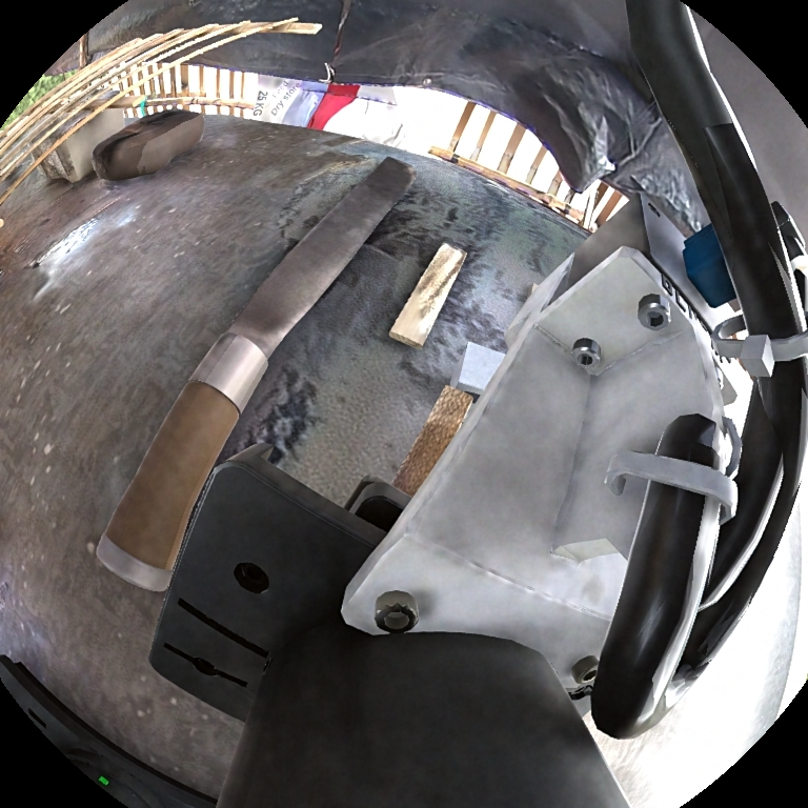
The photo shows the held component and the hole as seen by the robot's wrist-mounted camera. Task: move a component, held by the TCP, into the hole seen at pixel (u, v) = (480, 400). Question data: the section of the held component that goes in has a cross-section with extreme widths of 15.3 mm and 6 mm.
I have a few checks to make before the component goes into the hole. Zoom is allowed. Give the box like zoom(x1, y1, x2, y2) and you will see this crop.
zoom(370, 340, 540, 510)
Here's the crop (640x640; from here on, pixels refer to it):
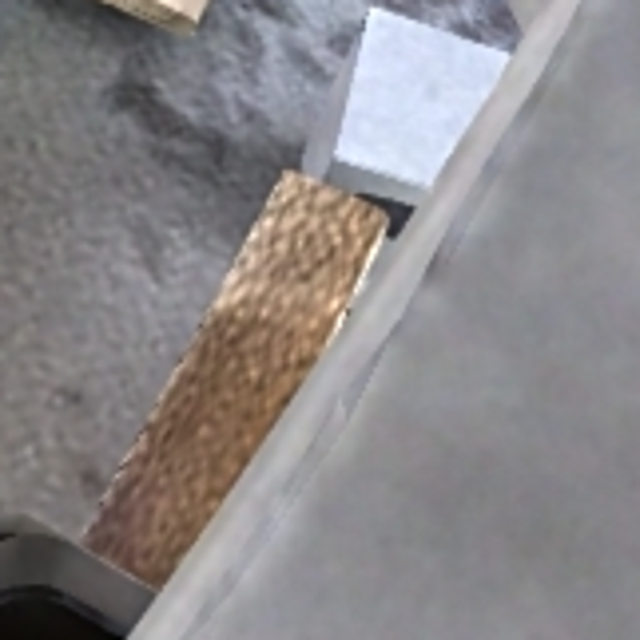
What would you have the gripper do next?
Tilt the component's tail end 12.4° to the right and 6.4° nearer to the camera, pivoting on its leading end. Twist it 10.2° clockwise, as seen from its tail end. Shift the component 11.6 mm to the right and 10.1 mm further from the camera. Then slide it straight in.
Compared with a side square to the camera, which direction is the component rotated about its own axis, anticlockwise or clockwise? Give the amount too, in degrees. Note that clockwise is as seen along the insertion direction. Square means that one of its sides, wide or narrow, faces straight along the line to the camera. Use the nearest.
8.3° anticlockwise
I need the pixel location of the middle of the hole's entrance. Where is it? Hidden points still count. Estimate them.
[416, 227]
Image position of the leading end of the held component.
[336, 198]
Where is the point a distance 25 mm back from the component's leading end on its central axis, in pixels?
[253, 359]
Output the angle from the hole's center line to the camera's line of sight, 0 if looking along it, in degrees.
58.1
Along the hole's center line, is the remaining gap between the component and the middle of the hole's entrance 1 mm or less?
no
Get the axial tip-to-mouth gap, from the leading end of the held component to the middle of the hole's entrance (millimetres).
4.6
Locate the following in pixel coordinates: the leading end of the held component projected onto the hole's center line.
[411, 255]
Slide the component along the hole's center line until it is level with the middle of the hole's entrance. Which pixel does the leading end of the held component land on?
[342, 170]
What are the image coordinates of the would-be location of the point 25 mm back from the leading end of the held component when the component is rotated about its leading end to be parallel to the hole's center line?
[295, 365]
